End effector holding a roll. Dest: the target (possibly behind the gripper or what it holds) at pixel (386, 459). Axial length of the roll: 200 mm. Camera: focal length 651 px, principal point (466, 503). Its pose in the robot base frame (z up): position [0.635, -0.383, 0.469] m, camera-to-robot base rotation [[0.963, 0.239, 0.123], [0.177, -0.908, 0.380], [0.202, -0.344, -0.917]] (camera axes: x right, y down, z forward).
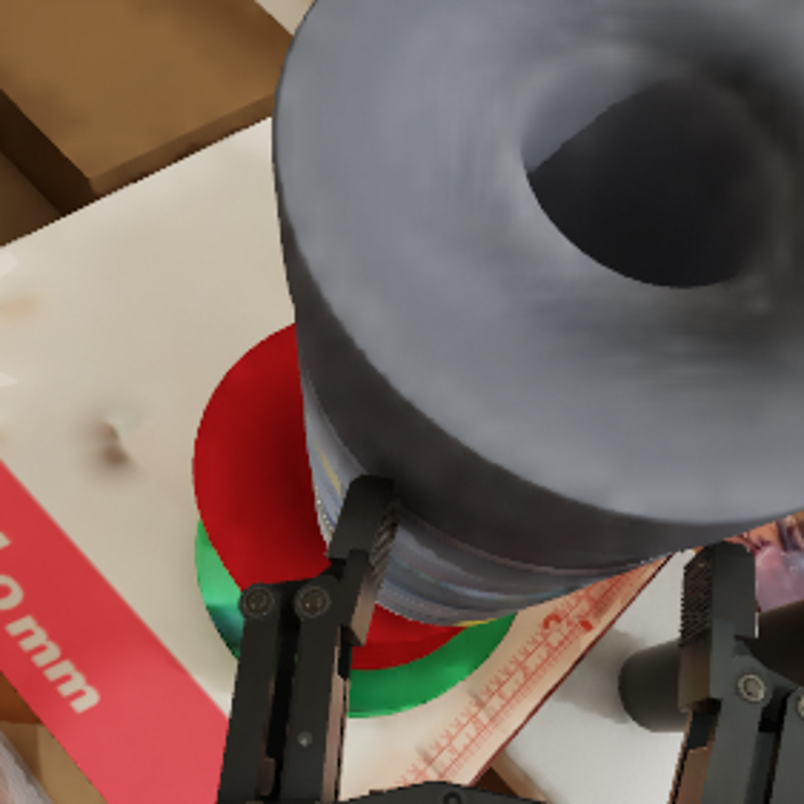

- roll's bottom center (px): (451, 492)
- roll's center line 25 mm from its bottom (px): (461, 475)
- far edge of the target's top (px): (438, 320)
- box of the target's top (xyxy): [193, 308, 557, 641]
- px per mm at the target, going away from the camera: 1.9
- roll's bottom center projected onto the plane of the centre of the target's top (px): (448, 497)
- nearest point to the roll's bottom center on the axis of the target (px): (387, 453)
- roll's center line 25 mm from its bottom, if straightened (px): (462, 471)
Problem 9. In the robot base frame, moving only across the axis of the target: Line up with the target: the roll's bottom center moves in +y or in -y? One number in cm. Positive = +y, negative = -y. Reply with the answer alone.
1.13
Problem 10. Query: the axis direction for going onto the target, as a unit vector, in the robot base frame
[0.00, 0.00, -1.00]
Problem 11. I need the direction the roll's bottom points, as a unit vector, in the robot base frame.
[-0.01, 0.08, -1.00]
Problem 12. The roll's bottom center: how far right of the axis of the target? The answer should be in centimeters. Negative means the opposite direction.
3.39
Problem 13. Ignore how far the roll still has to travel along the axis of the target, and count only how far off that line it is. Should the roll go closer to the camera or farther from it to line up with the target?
Farther
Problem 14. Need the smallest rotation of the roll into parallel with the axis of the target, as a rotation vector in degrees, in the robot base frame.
[-5, -1, 0]
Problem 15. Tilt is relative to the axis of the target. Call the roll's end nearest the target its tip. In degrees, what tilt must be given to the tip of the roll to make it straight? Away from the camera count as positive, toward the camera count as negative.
-5°
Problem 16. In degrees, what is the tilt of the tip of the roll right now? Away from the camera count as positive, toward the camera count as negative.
+5°
